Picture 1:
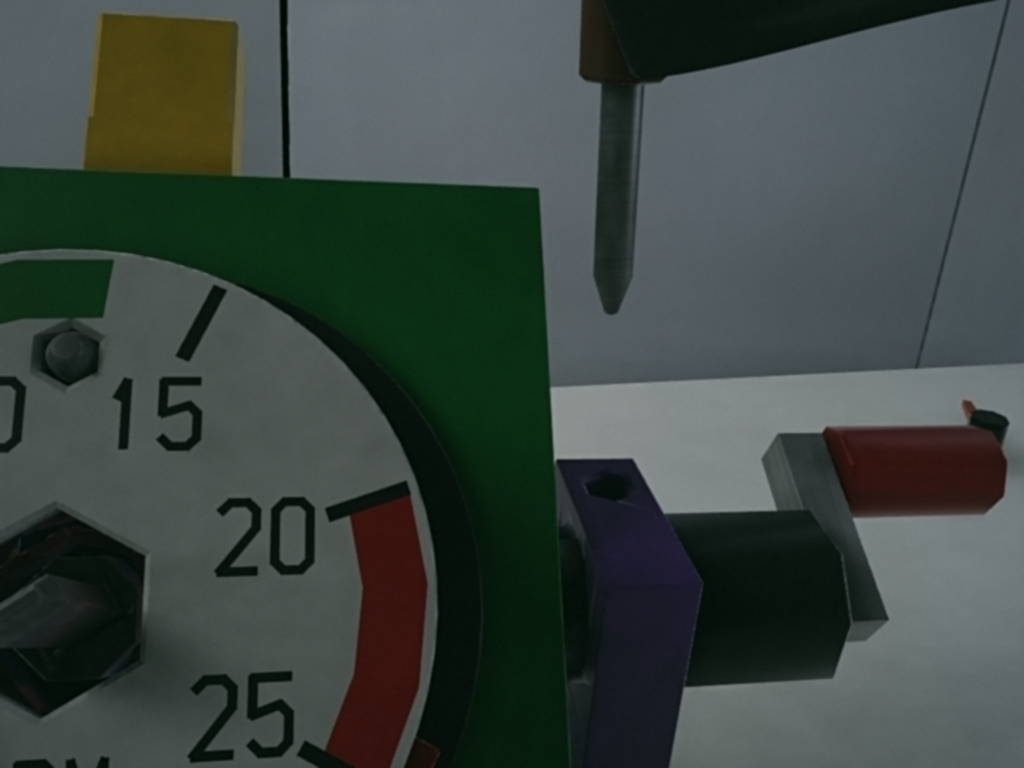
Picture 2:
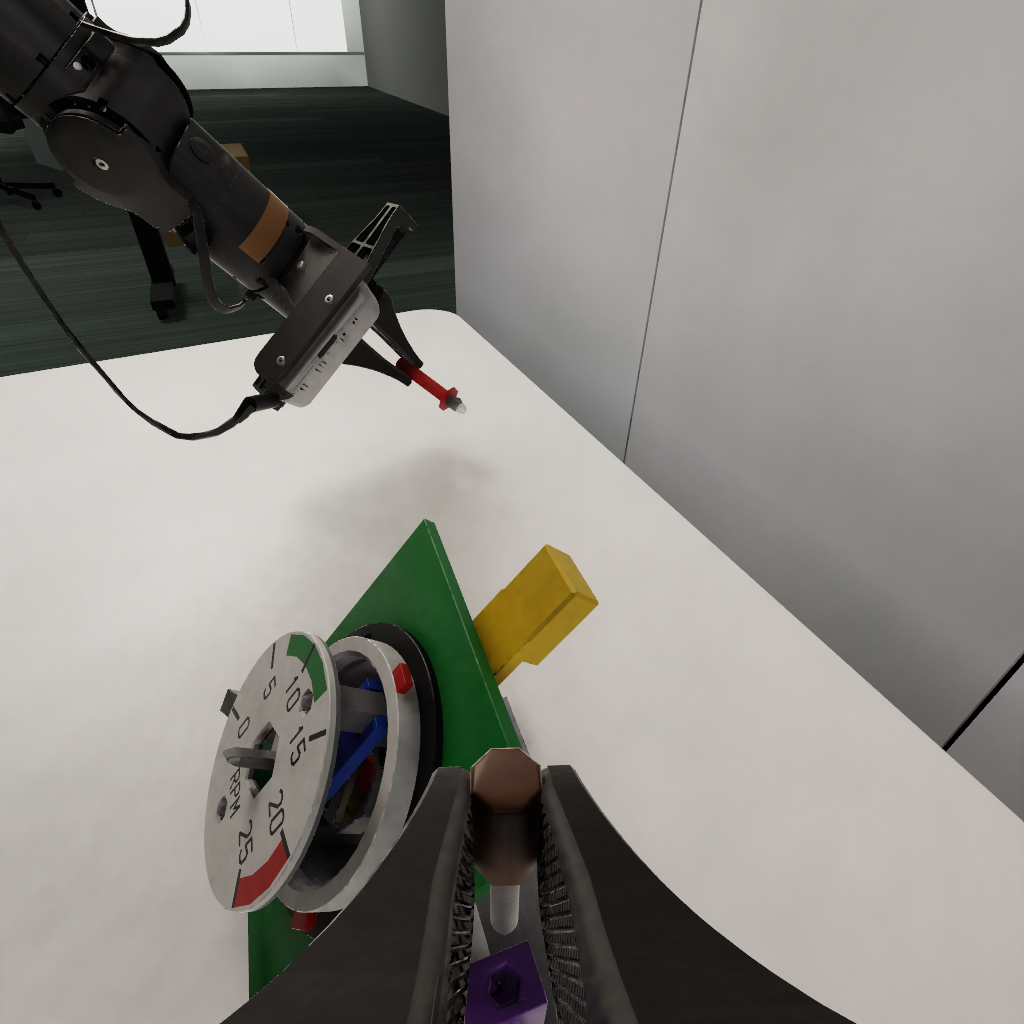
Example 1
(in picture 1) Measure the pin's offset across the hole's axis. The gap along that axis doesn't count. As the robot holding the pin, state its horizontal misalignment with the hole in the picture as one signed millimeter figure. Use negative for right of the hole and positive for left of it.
+2.8 mm
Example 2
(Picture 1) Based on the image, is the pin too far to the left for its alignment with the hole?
Yes
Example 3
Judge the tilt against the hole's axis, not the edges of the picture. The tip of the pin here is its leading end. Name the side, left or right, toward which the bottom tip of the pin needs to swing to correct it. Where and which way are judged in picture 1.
left
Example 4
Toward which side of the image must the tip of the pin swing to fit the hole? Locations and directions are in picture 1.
Left
